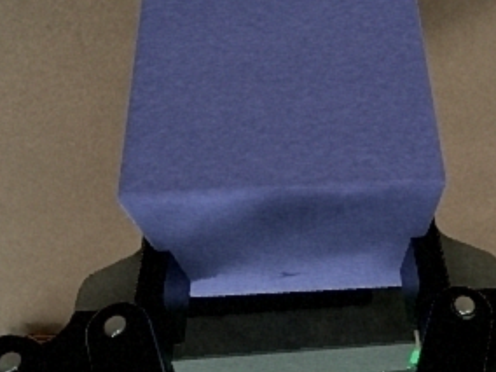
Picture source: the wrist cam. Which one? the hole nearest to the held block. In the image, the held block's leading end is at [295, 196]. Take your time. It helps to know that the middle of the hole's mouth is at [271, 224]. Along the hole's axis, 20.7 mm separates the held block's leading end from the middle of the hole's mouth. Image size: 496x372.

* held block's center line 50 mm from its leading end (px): [284, 98]
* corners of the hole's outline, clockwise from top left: [184, 156], [355, 144], [373, 304], [171, 318]
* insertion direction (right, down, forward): [0.02, 0.53, 0.85]
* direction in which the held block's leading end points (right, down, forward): [0.00, 0.45, 0.89]
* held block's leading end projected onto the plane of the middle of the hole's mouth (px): [300, 228]
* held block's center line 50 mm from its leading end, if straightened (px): [280, 81]
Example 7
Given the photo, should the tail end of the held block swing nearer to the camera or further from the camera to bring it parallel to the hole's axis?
further
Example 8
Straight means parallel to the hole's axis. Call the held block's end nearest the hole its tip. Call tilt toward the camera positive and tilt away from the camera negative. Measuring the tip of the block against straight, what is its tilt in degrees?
-6°
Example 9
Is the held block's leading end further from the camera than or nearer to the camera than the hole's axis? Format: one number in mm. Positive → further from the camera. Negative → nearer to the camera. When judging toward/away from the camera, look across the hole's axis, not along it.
-3.7
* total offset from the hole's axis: 9.7 mm
